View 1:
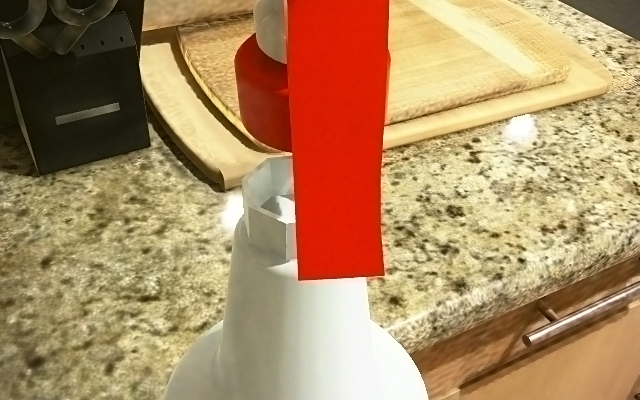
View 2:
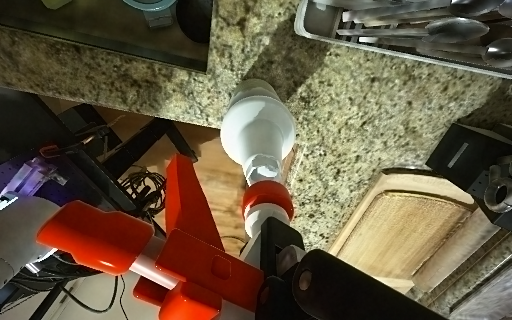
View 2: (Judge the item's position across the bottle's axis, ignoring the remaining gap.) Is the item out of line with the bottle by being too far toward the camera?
No
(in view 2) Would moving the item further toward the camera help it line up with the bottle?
Yes
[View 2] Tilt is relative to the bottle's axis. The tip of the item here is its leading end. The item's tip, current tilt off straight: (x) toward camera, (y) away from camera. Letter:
y
